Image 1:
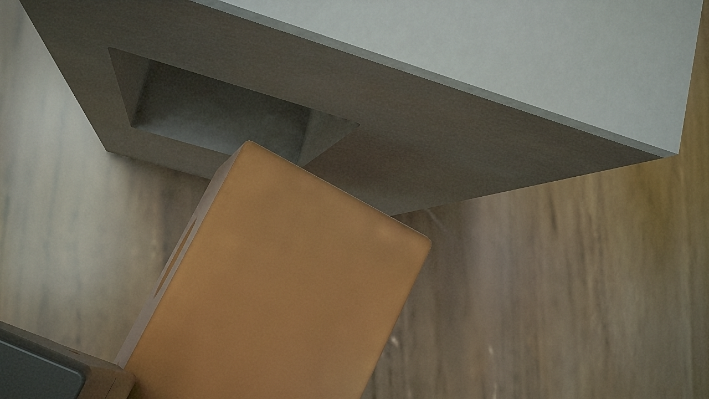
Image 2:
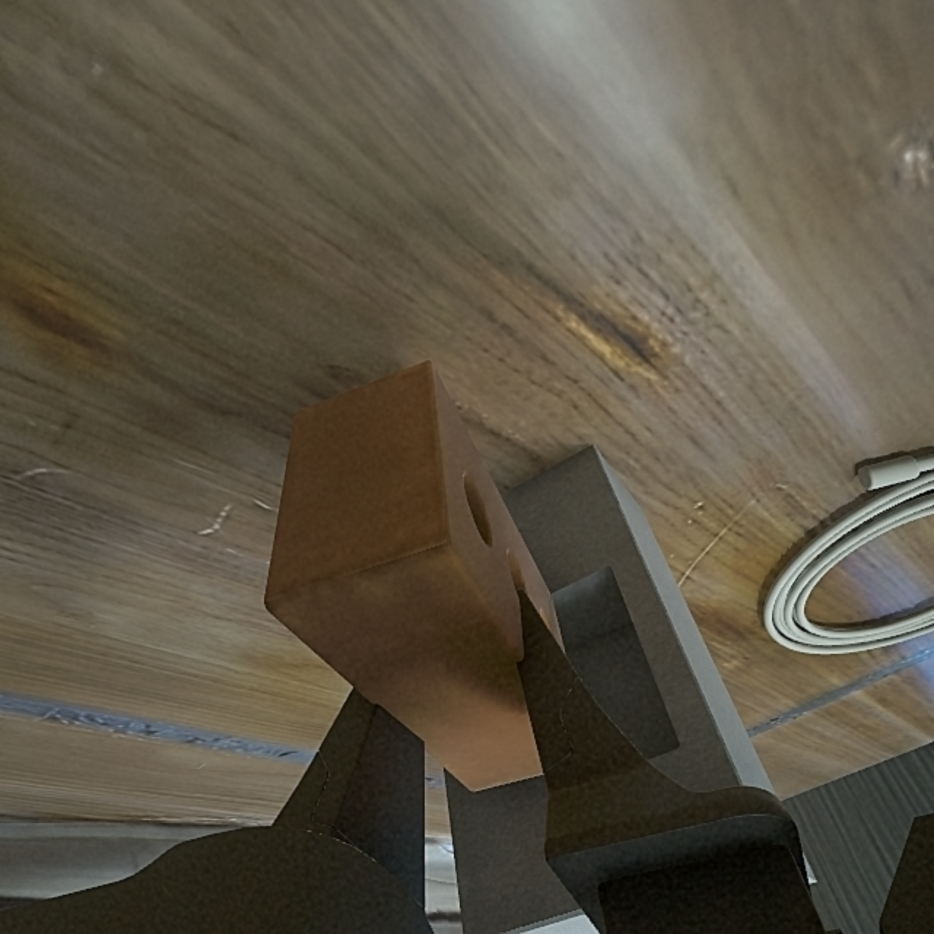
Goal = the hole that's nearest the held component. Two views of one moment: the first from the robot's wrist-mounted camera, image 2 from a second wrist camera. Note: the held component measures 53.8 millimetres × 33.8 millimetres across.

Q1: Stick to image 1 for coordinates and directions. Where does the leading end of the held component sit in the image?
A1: [308, 197]

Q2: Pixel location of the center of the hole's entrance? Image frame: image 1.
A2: [224, 125]

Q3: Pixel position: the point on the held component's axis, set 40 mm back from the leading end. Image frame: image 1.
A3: [210, 390]

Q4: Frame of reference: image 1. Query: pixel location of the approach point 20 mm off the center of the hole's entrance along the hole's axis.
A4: [196, 229]

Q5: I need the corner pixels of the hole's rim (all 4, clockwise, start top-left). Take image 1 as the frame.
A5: [106, 45], [362, 123], [294, 173], [130, 127]

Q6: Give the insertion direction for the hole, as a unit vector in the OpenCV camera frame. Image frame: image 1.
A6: [0.23, -0.96, 0.15]

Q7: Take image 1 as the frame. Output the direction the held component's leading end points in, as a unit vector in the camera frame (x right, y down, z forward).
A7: [0.44, -0.88, 0.16]

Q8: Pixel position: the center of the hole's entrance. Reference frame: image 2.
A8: [583, 671]

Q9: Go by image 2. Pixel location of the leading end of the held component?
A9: [515, 685]

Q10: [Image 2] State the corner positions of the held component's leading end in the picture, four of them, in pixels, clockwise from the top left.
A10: [455, 623], [551, 594], [592, 763], [472, 794]

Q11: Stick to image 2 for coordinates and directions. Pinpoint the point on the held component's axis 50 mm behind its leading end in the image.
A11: [452, 598]

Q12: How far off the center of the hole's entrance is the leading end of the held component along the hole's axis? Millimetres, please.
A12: 8.8 mm

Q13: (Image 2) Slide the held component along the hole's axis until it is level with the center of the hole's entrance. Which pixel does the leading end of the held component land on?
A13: [529, 694]

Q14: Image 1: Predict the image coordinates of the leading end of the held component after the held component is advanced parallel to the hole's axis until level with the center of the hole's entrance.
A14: [319, 153]

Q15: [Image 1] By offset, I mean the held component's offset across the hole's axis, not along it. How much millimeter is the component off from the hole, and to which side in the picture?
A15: 18.7 mm to the right

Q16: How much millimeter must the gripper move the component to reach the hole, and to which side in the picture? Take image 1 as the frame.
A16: 18.7 mm to the left

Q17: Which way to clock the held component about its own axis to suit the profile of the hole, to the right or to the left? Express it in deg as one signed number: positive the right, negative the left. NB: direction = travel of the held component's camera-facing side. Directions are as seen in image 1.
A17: -2

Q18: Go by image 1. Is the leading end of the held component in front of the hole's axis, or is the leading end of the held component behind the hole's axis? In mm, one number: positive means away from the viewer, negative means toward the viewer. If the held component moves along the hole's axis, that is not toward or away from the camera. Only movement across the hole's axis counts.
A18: 1.9

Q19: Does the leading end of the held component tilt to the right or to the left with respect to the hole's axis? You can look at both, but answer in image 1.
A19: right

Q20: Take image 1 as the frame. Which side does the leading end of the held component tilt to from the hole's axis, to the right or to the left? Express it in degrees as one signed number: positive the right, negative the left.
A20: 13

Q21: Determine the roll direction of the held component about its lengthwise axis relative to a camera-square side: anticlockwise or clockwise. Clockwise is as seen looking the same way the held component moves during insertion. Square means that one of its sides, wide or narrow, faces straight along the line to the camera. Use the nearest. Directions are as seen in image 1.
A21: clockwise

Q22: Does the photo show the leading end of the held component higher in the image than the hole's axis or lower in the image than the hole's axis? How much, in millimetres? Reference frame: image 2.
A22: lower, 14.8 mm
